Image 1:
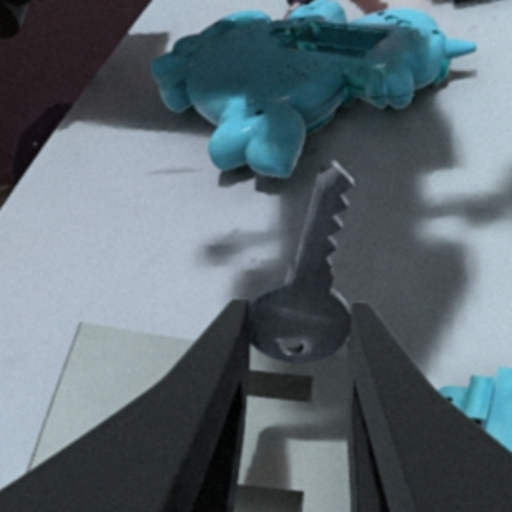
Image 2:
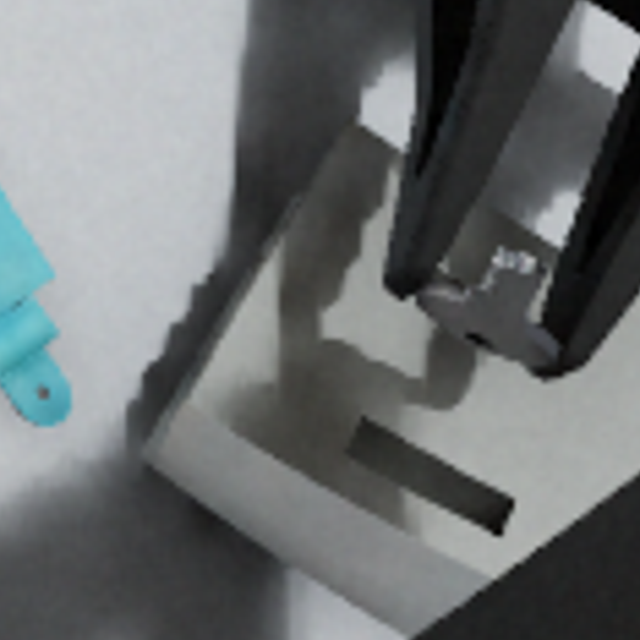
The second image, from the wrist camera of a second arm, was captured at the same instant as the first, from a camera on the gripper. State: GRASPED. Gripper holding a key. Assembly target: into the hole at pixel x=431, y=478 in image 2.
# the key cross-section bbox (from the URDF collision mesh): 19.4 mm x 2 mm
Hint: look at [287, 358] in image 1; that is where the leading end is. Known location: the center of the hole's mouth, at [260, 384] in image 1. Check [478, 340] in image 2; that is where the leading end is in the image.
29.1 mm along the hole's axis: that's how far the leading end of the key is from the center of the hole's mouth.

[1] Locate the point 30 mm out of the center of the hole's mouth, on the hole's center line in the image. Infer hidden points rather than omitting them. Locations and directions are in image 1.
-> [265, 311]
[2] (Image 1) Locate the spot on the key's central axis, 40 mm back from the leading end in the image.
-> [333, 176]
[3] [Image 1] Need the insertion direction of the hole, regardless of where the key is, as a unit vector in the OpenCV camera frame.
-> [-0.04, 0.81, 0.58]
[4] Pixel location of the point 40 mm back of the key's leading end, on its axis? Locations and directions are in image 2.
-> [524, 268]
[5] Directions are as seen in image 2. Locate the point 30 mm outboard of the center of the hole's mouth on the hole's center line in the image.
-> [493, 417]
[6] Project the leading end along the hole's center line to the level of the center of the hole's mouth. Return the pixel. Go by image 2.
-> [420, 406]
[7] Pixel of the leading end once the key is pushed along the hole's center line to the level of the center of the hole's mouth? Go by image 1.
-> [278, 423]
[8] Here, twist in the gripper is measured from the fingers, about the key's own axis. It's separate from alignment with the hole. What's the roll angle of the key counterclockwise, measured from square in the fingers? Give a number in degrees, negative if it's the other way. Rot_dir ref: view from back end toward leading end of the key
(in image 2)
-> +1
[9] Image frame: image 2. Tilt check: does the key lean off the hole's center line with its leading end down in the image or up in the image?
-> up
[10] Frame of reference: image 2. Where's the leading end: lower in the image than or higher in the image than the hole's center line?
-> higher
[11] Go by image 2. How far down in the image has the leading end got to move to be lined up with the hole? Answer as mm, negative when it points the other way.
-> +10
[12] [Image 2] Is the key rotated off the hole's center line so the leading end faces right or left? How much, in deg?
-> right, 5°
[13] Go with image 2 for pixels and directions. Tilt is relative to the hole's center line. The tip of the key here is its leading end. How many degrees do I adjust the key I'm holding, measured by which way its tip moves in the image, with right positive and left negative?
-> -5°
